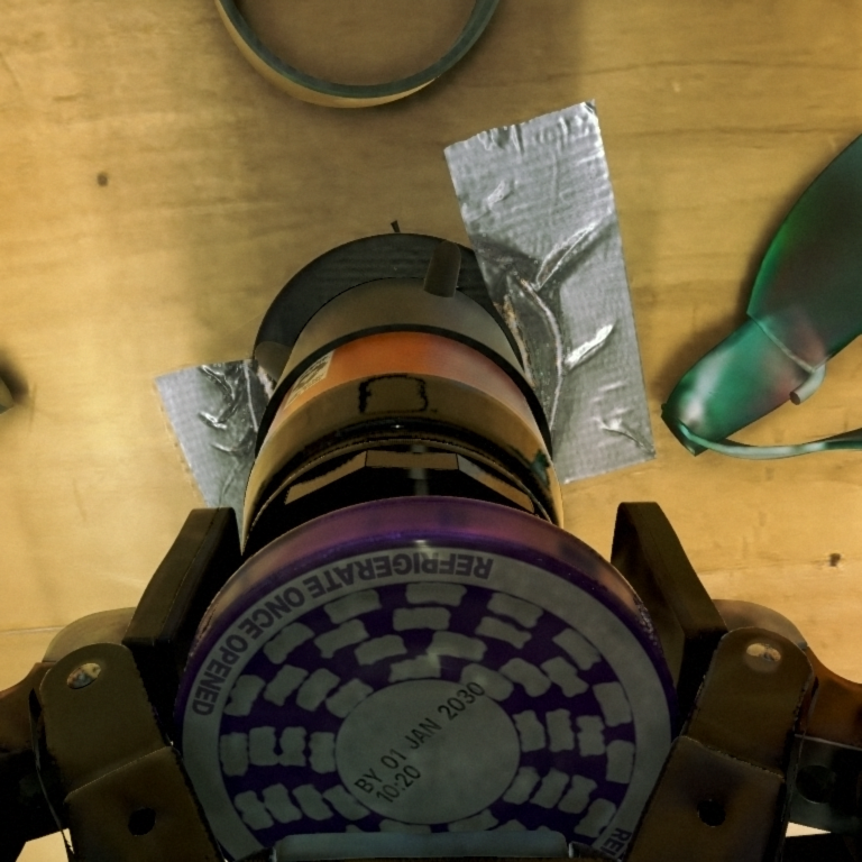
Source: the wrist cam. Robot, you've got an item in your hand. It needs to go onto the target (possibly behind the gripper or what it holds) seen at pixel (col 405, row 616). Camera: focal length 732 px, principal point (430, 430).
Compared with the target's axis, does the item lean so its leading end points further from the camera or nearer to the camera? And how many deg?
further, 1°

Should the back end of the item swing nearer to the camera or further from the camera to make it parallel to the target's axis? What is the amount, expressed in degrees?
further, 1°

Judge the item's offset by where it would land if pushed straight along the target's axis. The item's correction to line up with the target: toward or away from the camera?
Away

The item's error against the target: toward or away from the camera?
Toward

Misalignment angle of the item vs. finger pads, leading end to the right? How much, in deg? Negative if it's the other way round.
0
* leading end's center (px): (426, 711)
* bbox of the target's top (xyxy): [241, 465, 566, 743]
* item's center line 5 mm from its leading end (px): (427, 737)
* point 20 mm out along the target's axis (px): (404, 693)
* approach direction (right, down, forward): [-0.03, -0.36, 0.93]
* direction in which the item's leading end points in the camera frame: [-0.01, -0.34, 0.94]
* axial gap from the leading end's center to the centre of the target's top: 29 mm
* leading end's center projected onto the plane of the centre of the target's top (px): (423, 592)
